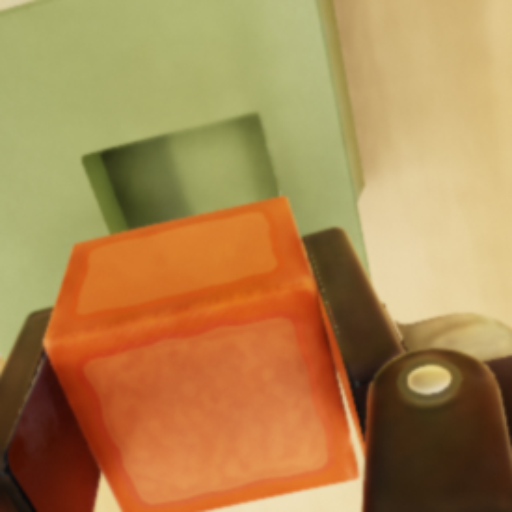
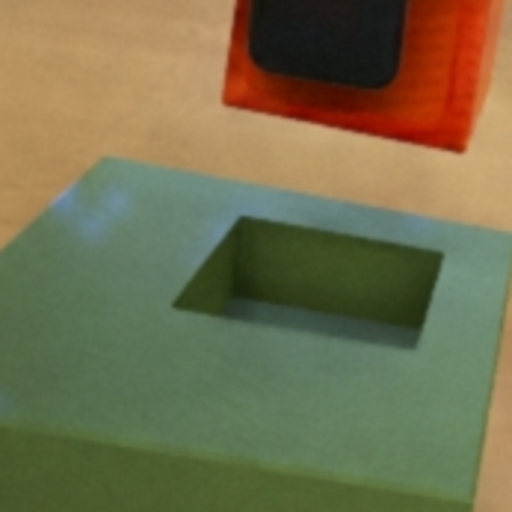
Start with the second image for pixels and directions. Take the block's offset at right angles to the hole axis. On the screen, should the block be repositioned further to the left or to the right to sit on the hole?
It should be repositioned further to the left.
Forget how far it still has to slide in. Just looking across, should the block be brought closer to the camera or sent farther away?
closer
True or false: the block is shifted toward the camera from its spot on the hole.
False
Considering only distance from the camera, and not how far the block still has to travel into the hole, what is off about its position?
It is too far from the camera
